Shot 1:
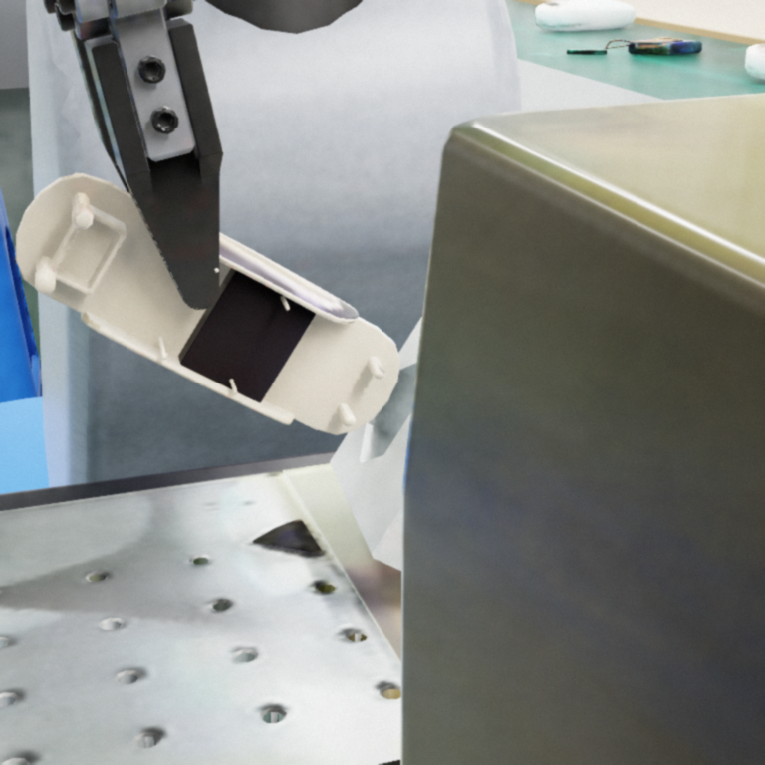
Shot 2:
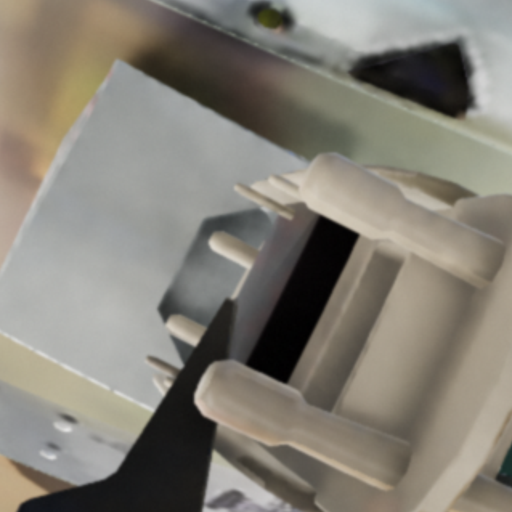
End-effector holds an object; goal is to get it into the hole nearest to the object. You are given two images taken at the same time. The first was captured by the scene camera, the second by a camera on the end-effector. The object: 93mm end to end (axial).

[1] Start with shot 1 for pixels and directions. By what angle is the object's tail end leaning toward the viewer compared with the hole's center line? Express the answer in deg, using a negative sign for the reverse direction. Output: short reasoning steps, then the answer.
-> If it were straight, the object would be seen about 67° from end-on
It's seen about 67° from end-on
Its tail end leans 67 - 67 = 0°
So: 0

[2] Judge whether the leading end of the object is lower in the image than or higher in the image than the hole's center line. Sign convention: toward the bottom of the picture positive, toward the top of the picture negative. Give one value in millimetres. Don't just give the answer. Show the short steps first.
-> Leading end at (387, 399), hole at (392, 411)
Gap along the axis ≈ 2.5 mm
Pushed straight in, it lands at (395, 404)
Its miss has a component of 8.1 px toward the top of the picture
Scale that way ≈ 4.23 px/mm
Offset = 8.1 / 4.23 = 1.9 mm
So: -1.9

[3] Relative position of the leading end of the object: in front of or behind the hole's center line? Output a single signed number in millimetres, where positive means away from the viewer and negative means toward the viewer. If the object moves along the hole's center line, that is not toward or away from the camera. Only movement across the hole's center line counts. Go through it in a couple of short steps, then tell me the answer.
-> Leading end at (387, 399), hole at (392, 411)
Gap along the axis ≈ 2.5 mm
Pushed straight in, it lands at (395, 404)
Its miss has a component of 0.1 px toward the viewer
Scale that way ≈ 1.68 px/mm
Offset = 0.1 / 1.68 = 0.1 mm
So: -0.1

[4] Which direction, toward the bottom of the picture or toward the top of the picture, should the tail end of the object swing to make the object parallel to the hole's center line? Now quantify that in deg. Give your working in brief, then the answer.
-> Leading end at (387, 399)
50 mm back along its center line: (203, 304)
If it were straight, that would be at (202, 305)
The difference has a component of 1.3 px toward the top of the picture
At about 4.49 px/mm, that's 1.3 / 4.49 = 0.3 mm
Its tail end leans asin(0.3 / 50) = 0° that way
So: 0°
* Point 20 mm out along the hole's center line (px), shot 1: (321, 375)
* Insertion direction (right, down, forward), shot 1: [0.82, 0.42, 0.38]
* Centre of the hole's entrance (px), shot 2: (235, 291)
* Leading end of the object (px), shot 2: (235, 304)
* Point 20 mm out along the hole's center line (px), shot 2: (263, 297)
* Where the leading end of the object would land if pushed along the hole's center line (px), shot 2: (232, 303)

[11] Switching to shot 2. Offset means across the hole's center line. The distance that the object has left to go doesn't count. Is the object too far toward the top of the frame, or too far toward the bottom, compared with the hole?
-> Too far toward the bottom

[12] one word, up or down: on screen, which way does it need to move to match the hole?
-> up
